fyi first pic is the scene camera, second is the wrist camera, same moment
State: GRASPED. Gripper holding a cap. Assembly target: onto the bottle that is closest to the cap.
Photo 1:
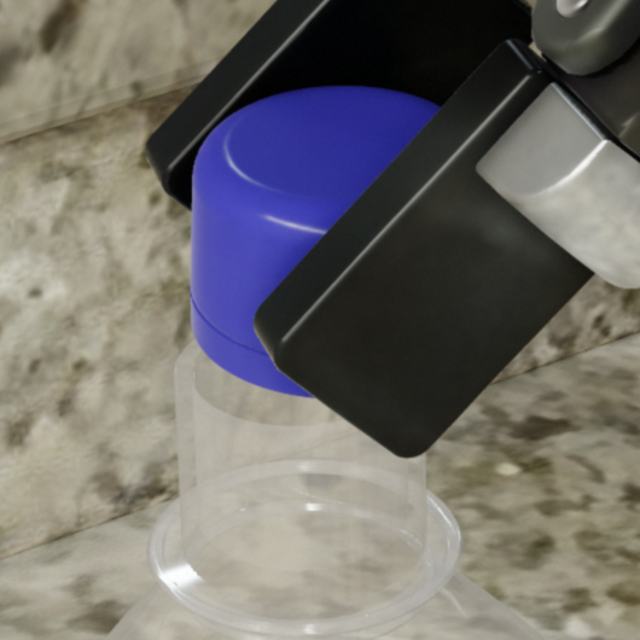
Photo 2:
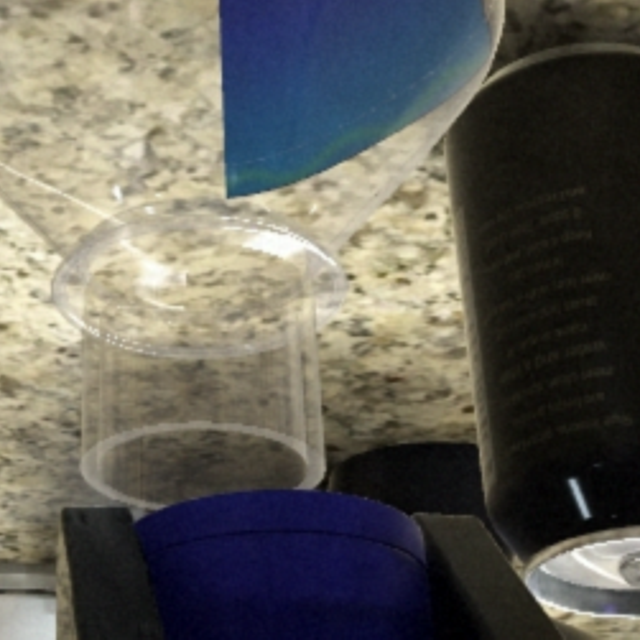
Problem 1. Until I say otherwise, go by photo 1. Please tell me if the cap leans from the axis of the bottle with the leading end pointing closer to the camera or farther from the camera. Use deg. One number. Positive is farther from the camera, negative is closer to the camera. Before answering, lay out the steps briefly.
Leading end at [342, 320]
10 mm back along its center line: [342, 232]
If it were straight, that would be at [340, 231]
The difference has a component of 1.4 px closer to the camera
At about 4.94 px/mm, that's 1.4 / 4.94 = 0.3 mm
Its tail end leans asin(0.3 / 10) = 2° that way, so its leading end points farther from the camera
Final answer: +2
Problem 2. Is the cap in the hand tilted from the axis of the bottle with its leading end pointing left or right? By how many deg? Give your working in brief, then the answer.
Leading end at [342, 320]
10 mm back along its center line: [342, 232]
If it were straight, that would be at [340, 231]
The difference has a component of 1.8 px right
At about 10.28 px/mm, that's 1.8 / 10.28 = 0.2 mm
Its tail end leans asin(0.2 / 10) = 1° that way, so its leading end points left
Final answer: left, 1°
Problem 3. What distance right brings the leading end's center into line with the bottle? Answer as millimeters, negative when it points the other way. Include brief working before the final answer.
Leading end at [342, 320], bottle at [298, 370]
Gap along the axis ≈ 8.5 mm
Pushed straight on, it lands at [344, 393]
Its miss has a component of 45.3 px right
Scale that way ≈ 10.0 px/mm
Offset = 45.3 / 10.0 = 4.5 mm
Final answer: -4.5
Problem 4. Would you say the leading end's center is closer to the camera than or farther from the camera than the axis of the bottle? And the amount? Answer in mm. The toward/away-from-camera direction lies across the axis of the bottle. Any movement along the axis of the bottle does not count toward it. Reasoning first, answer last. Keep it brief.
Photo 1: leading end at [342, 320], bottle at [298, 370]
Photo 2: leading end at [267, 543], bottle at [201, 470]
Let g be the gap along the axis, d the offset away from photo 1's camera, and s the offset to the right in photo 1
s ≈ 4.5 mm
In photo 1 it looks 4.8 mm out along the axis: 0.86 g + 0.51 d = 4.8
In photo 2 it looks 6.4 mm across the axis (right is positive): -0.9 d + 0.44 s = 6.4
Solving: g = 8.5 mm, d = -4.9 mm
Final answer: closer, 4.9 mm
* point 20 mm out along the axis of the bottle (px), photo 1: [292, 194]
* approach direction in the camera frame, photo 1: [0.05, 0.87, 0.50]
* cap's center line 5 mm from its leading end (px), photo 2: [271, 592]
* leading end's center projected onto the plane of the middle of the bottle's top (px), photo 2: [264, 463]
